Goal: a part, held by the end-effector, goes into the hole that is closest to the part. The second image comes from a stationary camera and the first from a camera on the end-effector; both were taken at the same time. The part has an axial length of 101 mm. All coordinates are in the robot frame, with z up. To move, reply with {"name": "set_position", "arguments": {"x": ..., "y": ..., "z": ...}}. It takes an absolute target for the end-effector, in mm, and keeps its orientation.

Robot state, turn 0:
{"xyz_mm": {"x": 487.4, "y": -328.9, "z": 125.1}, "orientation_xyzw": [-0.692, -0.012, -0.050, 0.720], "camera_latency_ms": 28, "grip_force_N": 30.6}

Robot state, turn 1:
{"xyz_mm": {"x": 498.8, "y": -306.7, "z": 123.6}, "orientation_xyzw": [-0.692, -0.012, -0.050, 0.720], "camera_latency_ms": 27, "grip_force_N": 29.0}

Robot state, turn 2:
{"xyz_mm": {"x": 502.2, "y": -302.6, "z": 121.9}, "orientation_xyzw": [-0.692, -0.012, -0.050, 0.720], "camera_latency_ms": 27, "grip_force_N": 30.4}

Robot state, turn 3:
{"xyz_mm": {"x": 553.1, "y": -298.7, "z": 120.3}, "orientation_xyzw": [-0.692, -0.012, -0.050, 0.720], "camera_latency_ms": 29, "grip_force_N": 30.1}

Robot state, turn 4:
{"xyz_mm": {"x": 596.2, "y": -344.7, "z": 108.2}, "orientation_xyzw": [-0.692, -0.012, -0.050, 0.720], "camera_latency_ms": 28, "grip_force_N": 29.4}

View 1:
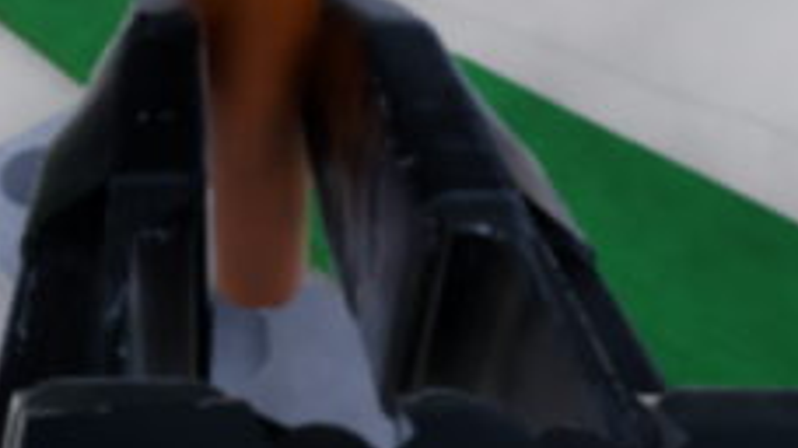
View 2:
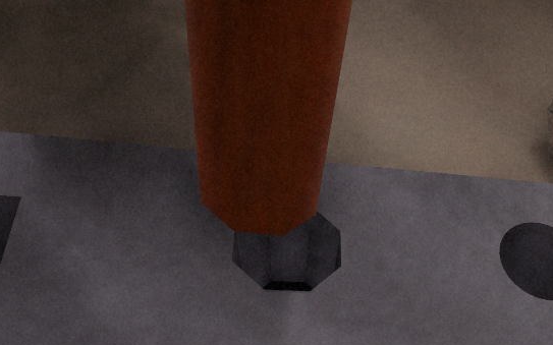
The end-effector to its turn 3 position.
{"name": "set_position", "arguments": {"x": 553.1, "y": -298.7, "z": 120.3}}

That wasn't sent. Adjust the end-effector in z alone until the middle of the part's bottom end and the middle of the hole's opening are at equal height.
{"name": "set_position", "arguments": {"x": 596.2, "y": -344.7, "z": 91.7}}

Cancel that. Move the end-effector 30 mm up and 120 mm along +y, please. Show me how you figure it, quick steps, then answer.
Now at {"x": 596.2, "y": -344.7, "z": 108.2}
Move by {"x": 0.0, "y": 120.0, "z": 30.0}
x: 596.2 + 0.0 = 596.2
y: -344.7 + 120.0 = -224.7
z: 108.2 + 30.0 = 138.2
Answer: {"name": "set_position", "arguments": {"x": 596.2, "y": -224.7, "z": 138.2}}

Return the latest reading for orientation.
[-0.692, -0.012, -0.050, 0.720]
